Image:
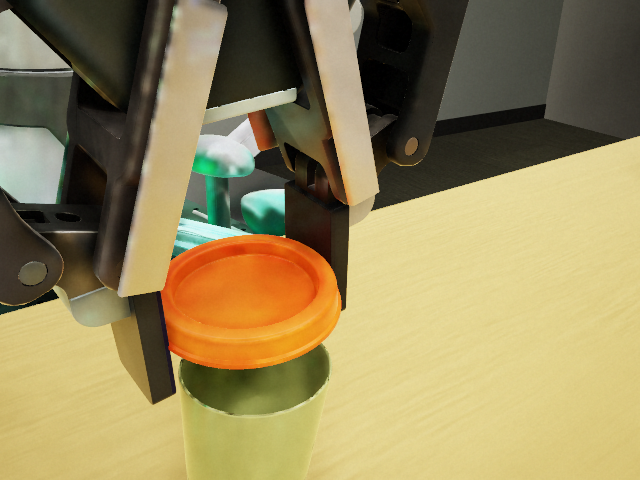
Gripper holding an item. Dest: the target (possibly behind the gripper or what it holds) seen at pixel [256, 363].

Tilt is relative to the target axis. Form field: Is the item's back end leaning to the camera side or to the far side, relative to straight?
The back end leans 5° to the camera side.
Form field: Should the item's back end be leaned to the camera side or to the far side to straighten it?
The back end should be leaned 5° to the far side.
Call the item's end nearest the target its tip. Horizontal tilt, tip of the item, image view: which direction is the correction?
Left
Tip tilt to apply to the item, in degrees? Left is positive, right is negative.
+2°
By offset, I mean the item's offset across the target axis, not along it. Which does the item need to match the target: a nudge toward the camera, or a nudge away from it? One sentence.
It needs a nudge away from the camera.
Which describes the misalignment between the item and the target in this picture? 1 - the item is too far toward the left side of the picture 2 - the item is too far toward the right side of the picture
1
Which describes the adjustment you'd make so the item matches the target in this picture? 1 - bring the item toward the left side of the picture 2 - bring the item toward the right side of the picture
2
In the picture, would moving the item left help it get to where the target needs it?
No
